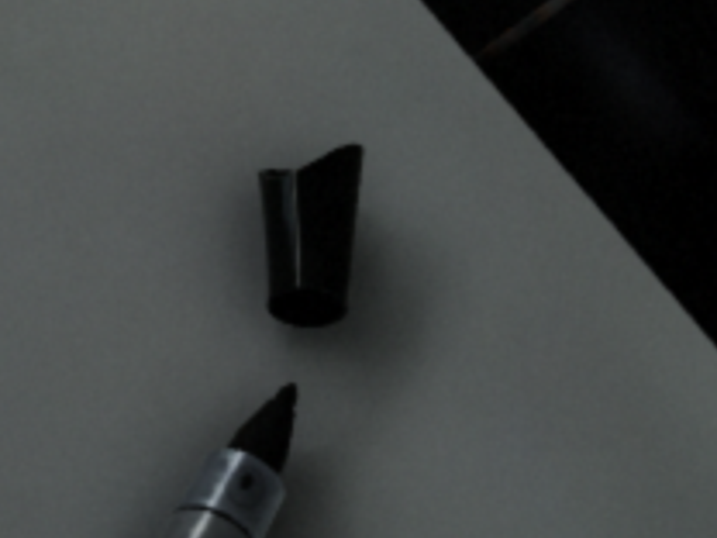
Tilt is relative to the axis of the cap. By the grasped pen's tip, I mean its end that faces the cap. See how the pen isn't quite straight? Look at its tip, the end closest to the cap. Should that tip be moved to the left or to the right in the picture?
Left
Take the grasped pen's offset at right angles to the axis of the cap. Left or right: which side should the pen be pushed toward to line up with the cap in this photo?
right
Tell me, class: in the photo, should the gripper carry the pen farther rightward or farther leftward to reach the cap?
It should carry it farther rightward.
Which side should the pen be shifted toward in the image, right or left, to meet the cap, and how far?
Right, 1.7 mm
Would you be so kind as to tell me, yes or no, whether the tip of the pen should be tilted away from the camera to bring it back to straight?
No
